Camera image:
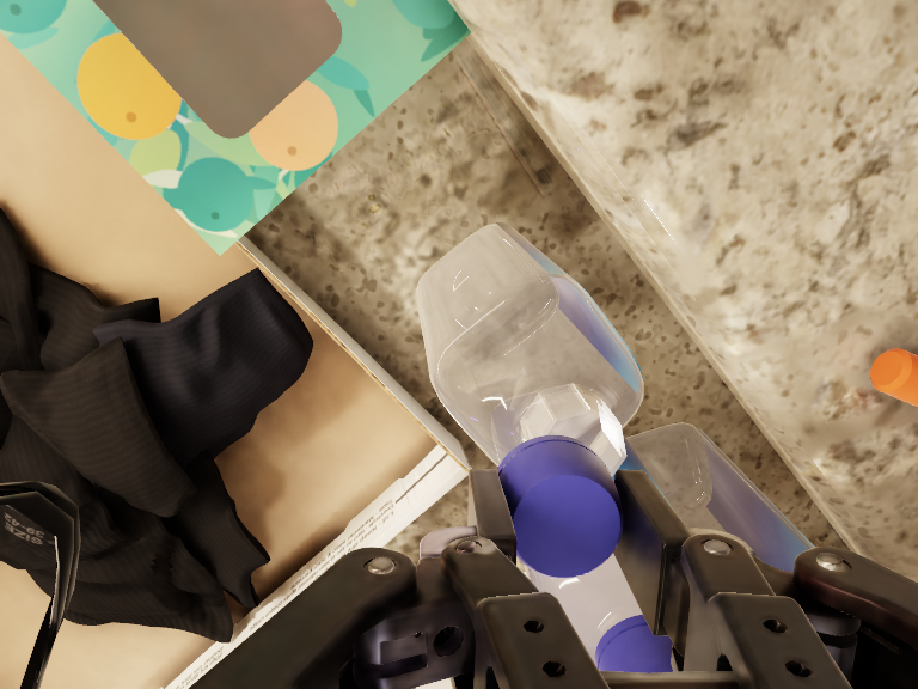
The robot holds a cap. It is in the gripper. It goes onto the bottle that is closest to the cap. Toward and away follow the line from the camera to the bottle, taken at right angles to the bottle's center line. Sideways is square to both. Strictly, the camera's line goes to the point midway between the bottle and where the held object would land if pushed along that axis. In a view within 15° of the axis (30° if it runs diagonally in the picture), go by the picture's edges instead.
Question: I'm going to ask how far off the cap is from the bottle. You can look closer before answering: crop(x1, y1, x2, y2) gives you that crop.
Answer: crop(380, 280, 700, 600)
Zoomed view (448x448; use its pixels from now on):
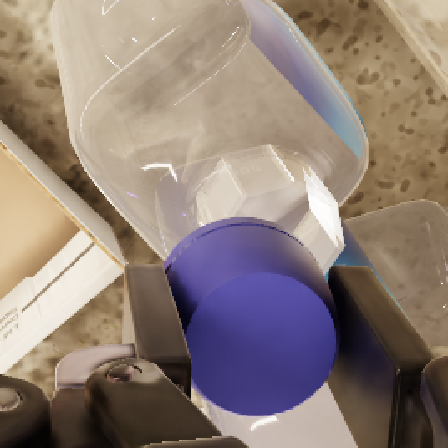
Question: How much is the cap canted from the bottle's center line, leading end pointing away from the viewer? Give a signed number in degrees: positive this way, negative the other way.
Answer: 10.1
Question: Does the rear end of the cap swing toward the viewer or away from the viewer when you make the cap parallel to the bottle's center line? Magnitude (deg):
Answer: Away, 10.1 degrees
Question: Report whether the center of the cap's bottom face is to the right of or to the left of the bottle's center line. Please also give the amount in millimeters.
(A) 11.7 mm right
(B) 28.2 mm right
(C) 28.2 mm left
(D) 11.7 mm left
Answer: D
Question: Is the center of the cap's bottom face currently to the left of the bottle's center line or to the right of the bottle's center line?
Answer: Left
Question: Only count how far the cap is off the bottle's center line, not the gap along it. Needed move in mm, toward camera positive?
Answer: 3.2 mm
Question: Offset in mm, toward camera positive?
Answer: -3.2 mm
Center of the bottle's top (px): (279, 241)
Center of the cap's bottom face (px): (238, 296)
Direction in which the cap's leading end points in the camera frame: [-0.04, -0.16, 0.99]
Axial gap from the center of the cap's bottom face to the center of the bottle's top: 5.5 mm
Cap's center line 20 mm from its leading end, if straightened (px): (266, 359)
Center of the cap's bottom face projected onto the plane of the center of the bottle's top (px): (231, 281)
